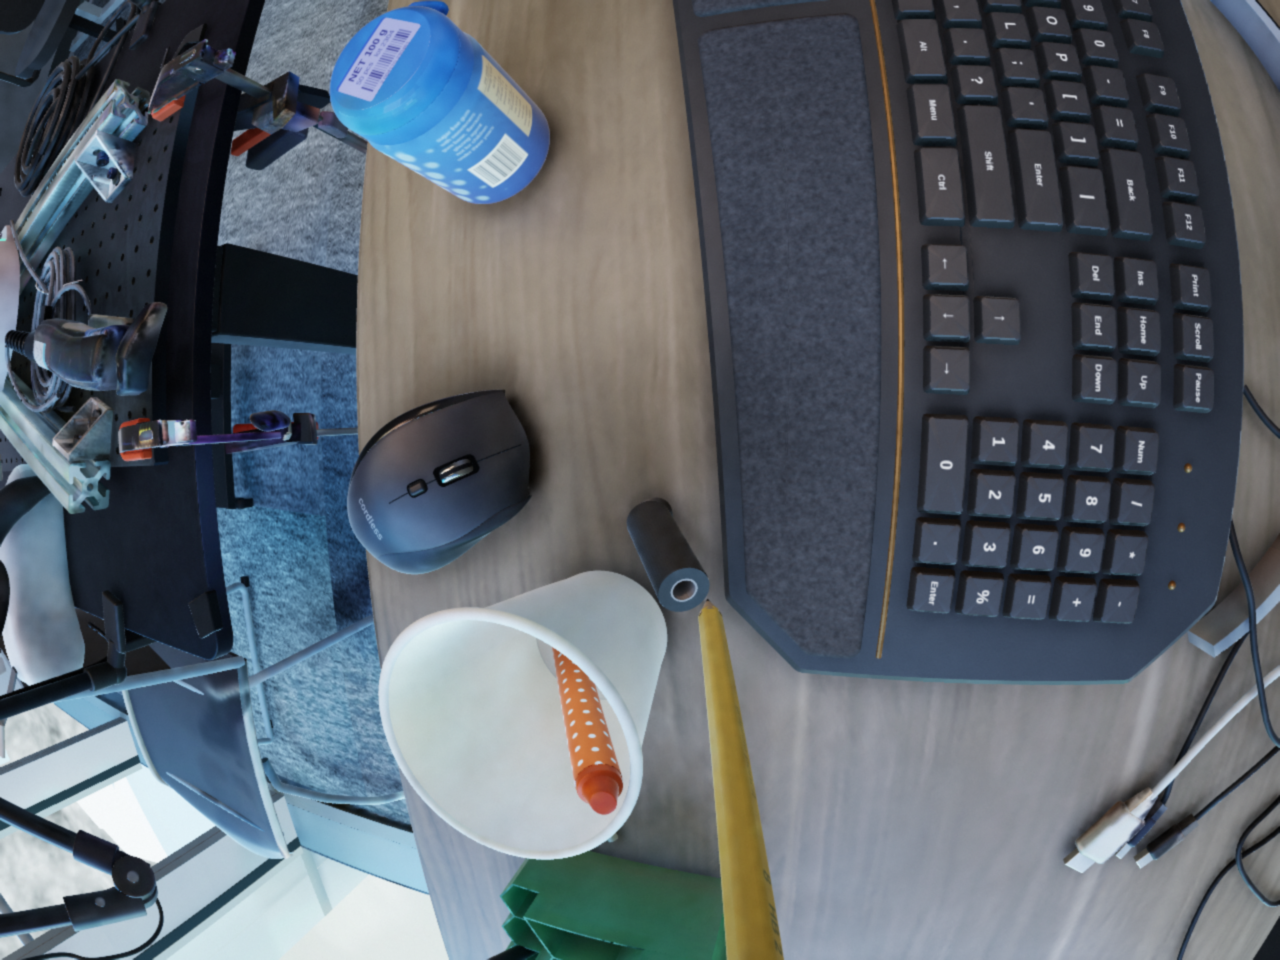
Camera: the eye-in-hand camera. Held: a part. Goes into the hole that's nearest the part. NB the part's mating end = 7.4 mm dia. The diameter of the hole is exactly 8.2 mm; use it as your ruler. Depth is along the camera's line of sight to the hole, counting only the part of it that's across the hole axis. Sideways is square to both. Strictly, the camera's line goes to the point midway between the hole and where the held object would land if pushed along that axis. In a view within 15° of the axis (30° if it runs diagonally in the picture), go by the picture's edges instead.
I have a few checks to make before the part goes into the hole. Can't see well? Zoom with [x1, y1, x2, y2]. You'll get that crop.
[630, 550, 770, 690]
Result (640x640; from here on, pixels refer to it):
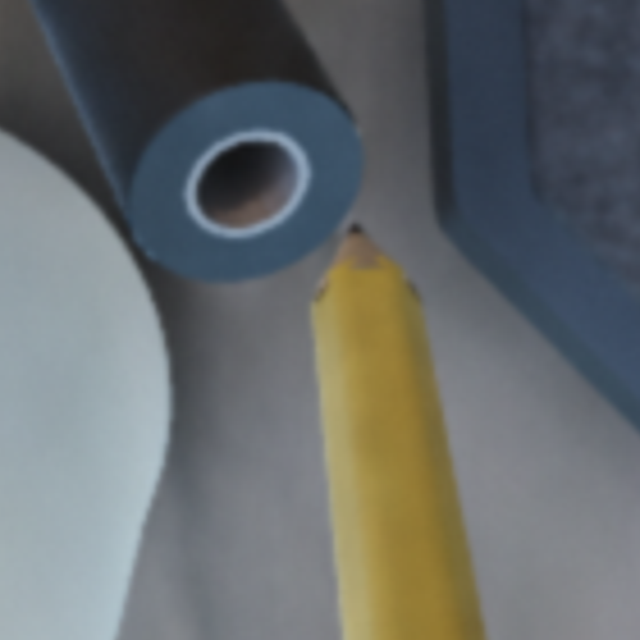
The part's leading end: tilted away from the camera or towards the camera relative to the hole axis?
away
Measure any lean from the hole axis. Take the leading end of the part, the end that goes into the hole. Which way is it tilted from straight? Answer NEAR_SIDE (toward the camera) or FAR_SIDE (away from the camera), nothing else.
FAR_SIDE
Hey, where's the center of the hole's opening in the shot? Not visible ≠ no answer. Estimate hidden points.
(247, 184)
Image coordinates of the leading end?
(354, 226)
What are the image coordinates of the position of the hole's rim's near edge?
(227, 146)
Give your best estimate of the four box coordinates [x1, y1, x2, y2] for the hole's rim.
[194, 139, 300, 228]
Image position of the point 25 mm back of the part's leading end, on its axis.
(374, 358)
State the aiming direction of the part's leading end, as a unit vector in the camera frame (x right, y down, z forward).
[0.05, -0.16, 0.99]
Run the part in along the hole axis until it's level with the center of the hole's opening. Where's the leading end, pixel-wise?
(321, 166)
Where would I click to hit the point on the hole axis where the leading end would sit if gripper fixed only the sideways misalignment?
(278, 244)
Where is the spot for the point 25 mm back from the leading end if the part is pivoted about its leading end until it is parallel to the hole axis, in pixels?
(472, 438)
